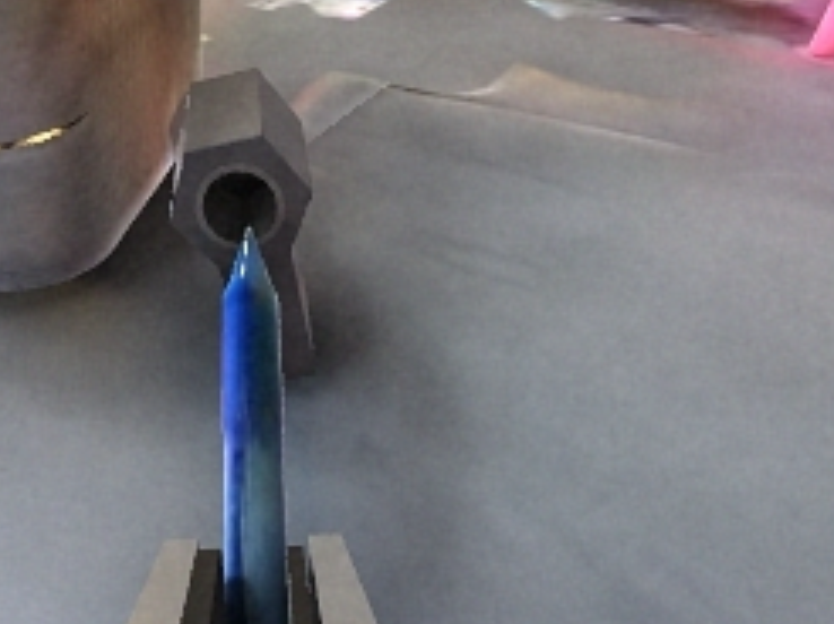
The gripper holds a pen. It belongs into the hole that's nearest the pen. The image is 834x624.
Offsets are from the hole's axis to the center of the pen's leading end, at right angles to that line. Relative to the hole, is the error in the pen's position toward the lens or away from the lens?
Away from the lens
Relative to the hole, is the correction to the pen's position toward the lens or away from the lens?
Toward the lens
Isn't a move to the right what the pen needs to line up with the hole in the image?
No
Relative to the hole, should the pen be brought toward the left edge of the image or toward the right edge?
It should be brought toward the left edge.
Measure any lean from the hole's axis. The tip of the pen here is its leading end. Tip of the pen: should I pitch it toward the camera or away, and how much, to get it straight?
Away, 11°
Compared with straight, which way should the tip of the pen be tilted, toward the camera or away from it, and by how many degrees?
Away from the camera, 11°
